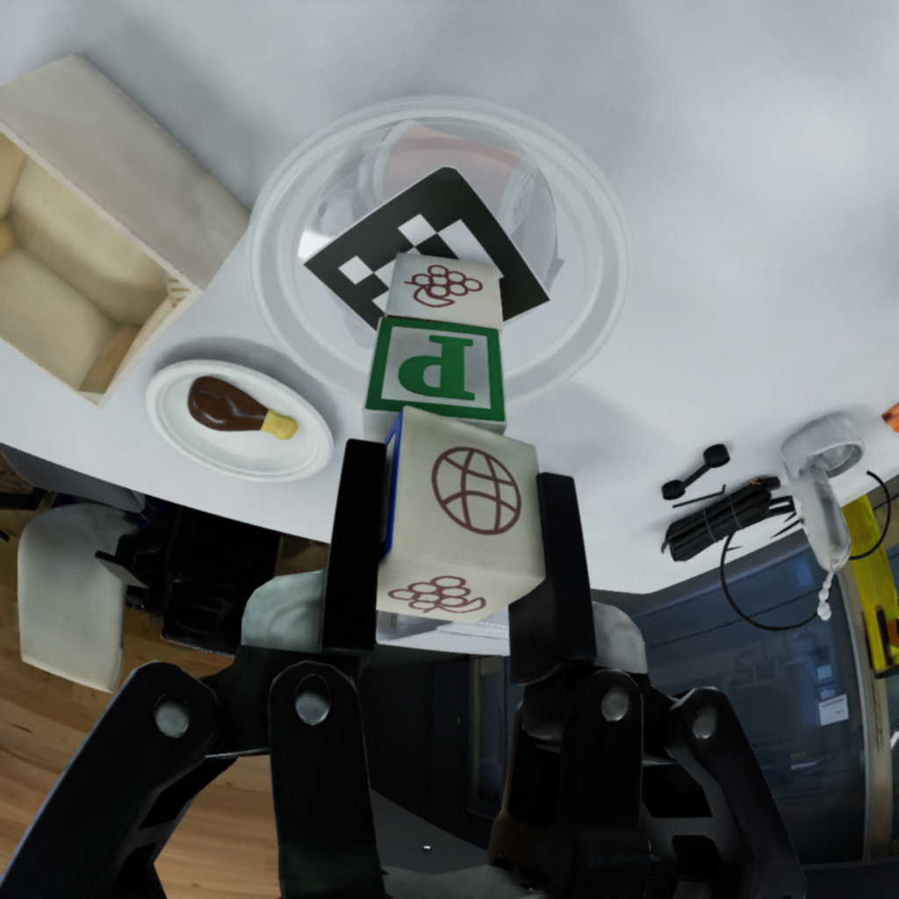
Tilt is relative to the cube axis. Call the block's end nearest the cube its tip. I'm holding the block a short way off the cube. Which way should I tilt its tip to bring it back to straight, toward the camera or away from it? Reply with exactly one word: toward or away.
toward
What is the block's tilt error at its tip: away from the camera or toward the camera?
The tip is off by 5° away from the camera.
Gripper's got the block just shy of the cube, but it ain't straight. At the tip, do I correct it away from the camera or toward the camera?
Toward
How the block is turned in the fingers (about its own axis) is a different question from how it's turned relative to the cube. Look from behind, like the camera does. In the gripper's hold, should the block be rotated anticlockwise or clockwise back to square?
It should be rotated anticlockwise by 11 degrees.
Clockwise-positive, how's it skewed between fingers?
+11°
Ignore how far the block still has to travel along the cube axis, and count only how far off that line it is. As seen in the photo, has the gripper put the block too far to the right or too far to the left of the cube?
It has put it too far to the right.
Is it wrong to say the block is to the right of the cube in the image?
No
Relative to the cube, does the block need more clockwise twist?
No.
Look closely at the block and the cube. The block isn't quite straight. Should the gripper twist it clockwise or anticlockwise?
anticlockwise
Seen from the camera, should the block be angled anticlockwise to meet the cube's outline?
Yes
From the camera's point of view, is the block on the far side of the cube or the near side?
The near side
